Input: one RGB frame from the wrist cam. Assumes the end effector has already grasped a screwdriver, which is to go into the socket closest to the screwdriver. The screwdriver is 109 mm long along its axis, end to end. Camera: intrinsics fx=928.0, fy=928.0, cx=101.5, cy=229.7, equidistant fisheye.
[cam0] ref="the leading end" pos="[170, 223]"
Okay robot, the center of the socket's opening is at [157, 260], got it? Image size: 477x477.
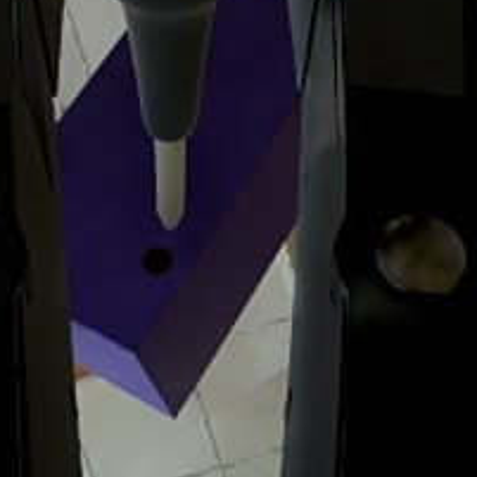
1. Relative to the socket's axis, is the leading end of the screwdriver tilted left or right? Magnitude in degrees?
left, 9°

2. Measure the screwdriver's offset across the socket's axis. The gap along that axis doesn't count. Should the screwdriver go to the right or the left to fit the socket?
It should go to the left.

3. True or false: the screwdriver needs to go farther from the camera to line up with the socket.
False

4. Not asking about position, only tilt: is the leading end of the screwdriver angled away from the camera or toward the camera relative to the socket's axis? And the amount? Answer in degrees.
away, 5°

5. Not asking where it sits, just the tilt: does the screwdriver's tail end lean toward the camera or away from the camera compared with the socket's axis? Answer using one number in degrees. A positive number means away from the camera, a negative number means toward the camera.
-5
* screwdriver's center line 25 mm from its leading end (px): [170, 154]
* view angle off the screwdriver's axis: 26°
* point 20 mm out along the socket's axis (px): [134, 209]
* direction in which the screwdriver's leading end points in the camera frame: [0.07, 0.44, 0.90]
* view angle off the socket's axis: 28°
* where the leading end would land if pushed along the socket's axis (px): [172, 227]
